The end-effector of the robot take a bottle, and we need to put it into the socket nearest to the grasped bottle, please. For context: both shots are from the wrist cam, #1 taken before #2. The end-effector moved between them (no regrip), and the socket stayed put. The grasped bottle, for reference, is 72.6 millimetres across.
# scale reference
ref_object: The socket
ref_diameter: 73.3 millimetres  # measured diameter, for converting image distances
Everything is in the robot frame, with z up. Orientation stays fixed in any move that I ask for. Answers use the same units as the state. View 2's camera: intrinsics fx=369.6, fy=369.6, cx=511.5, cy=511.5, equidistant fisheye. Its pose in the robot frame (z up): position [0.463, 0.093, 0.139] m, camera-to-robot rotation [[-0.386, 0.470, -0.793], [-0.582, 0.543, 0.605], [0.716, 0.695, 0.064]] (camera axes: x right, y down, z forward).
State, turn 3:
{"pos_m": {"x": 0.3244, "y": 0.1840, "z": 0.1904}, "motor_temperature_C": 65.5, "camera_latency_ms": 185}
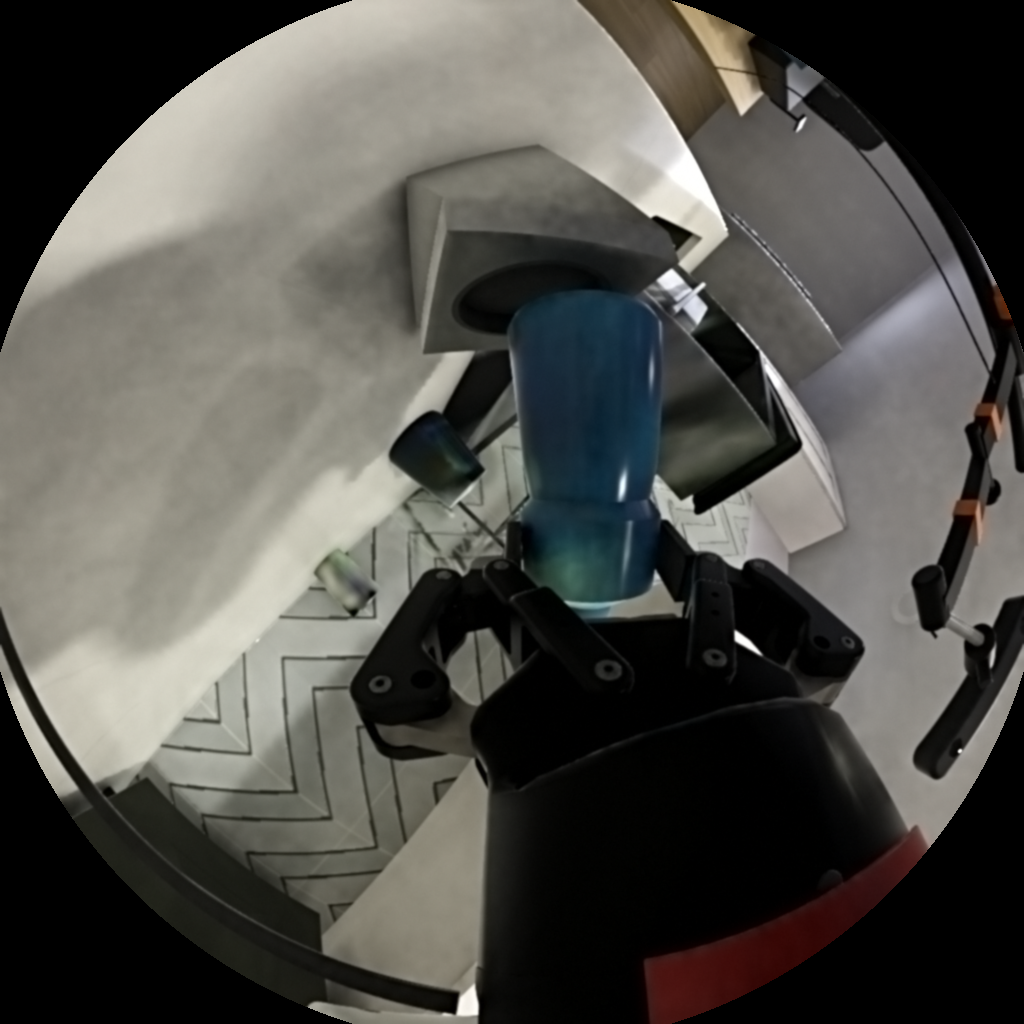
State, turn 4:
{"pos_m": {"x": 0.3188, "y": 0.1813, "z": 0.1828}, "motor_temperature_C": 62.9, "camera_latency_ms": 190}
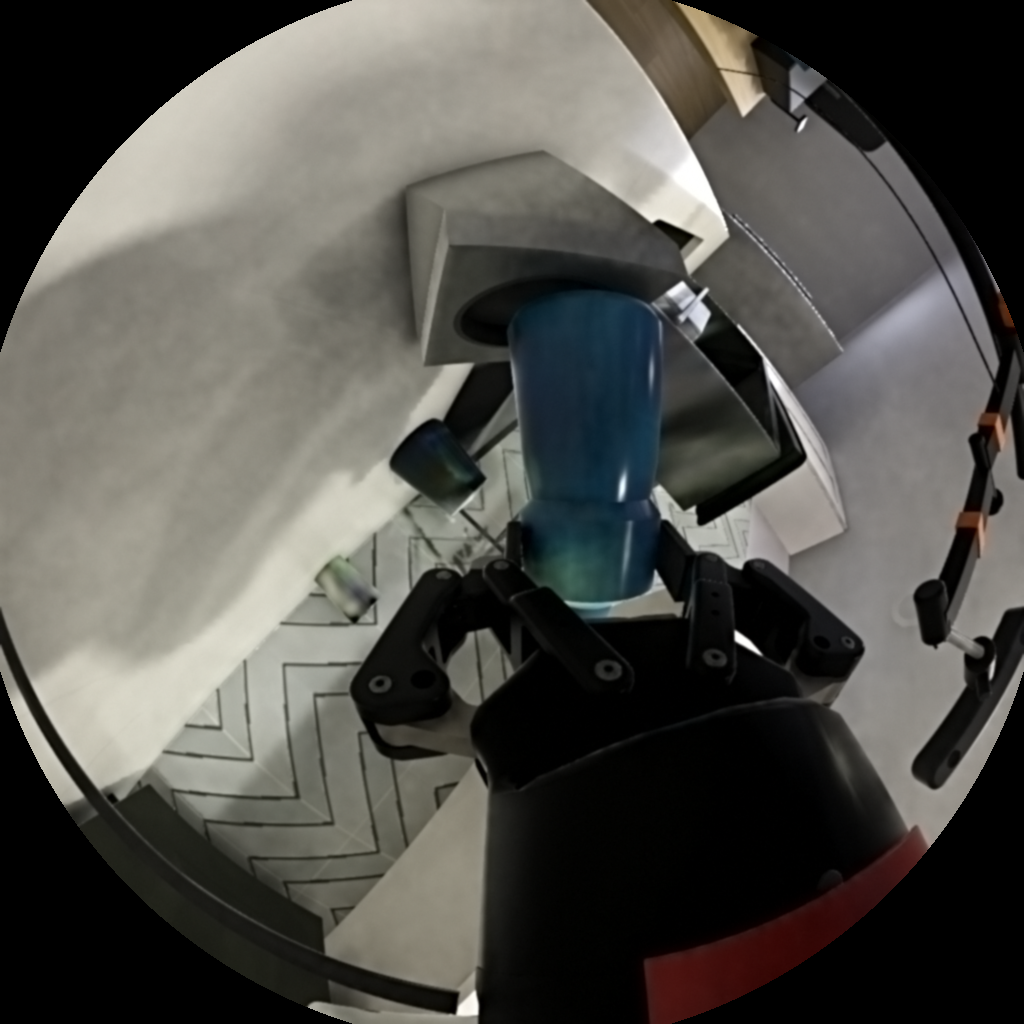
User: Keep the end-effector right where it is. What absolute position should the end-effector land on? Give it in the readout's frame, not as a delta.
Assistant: {"x": 0.3188, "y": 0.1813, "z": 0.1828}

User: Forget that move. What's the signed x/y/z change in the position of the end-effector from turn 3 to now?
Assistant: {"x": -0.0056, "y": -0.0027, "z": -0.0076}

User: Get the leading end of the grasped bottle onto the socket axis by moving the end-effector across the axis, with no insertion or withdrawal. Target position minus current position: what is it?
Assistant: {"x": 0.0055, "y": 0.0170, "z": -0.0130}
